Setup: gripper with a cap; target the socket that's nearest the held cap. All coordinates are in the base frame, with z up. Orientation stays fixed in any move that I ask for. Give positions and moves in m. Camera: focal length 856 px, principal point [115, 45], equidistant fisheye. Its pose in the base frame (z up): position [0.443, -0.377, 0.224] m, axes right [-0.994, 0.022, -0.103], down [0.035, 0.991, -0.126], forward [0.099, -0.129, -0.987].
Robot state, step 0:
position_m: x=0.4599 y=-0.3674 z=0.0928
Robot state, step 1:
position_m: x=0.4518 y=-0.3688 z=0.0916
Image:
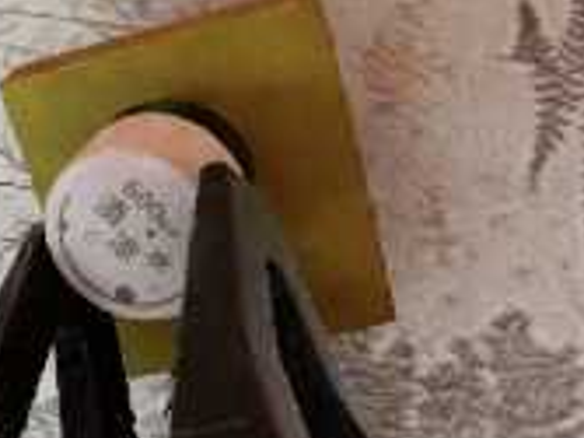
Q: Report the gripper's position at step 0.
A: x=0.4599 y=-0.3674 z=0.0928
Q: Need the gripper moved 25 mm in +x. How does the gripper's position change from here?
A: x=0.0250 y=0.0000 z=0.0000
